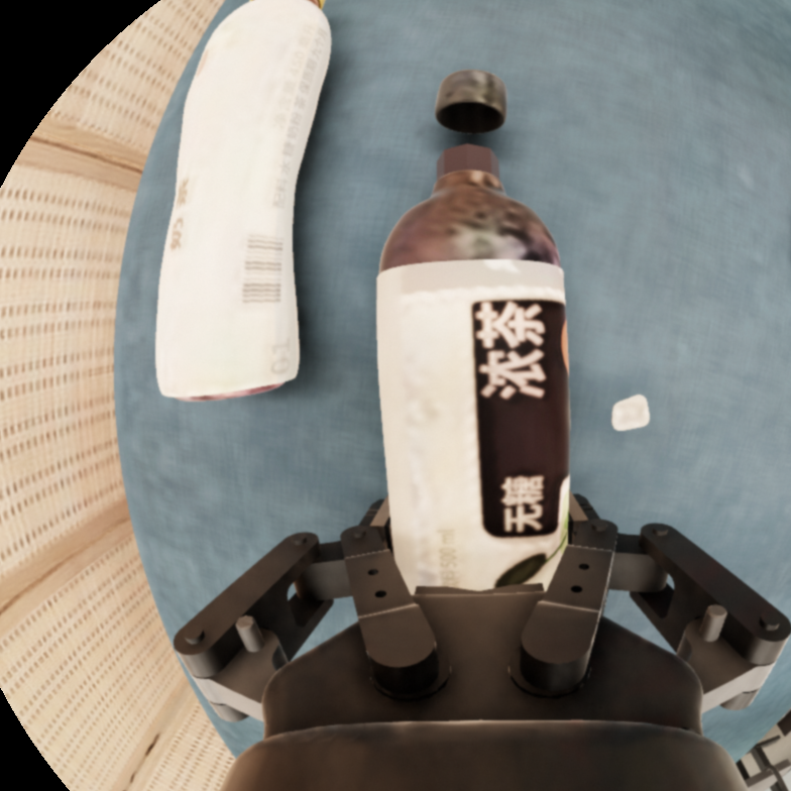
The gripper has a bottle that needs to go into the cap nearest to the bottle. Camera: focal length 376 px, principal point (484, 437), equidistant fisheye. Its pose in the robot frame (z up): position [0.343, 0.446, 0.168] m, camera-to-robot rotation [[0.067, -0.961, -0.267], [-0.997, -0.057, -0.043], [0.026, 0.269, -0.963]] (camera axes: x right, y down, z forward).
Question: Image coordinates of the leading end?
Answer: (467, 160)

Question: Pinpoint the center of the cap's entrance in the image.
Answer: (470, 118)

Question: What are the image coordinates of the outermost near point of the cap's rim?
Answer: (471, 102)

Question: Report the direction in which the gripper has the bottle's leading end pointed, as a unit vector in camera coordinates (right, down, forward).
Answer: [-0.03, -0.99, -0.15]

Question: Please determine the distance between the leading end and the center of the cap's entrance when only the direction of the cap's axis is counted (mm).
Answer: 20.8 mm

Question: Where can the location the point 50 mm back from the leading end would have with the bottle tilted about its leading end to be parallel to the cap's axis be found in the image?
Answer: (457, 282)

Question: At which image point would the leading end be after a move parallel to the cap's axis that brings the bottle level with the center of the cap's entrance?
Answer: (471, 117)

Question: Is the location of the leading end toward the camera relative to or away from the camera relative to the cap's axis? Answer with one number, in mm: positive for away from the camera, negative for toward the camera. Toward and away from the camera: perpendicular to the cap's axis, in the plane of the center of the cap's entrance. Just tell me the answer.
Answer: -0.4

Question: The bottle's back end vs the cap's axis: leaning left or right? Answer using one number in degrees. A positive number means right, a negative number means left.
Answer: 5

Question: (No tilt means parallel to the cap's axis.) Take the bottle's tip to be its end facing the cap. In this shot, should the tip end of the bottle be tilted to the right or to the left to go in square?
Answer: It should be tilted to the right.

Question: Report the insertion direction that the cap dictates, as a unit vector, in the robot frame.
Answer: [1.00, 0.00, 0.00]

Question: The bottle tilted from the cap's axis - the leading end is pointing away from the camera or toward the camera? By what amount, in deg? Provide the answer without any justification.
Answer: away, 7 deg

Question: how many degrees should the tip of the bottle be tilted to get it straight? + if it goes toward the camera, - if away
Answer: +7°

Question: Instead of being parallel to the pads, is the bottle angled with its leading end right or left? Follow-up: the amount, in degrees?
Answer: 0 deg

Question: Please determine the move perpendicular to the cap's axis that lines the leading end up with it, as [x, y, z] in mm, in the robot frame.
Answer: [0.0, 0.6, -0.4]

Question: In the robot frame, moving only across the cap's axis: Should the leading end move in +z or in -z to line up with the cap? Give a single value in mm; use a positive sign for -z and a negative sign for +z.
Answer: 0.4

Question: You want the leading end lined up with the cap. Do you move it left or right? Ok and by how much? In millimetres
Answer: left, 0.5 mm
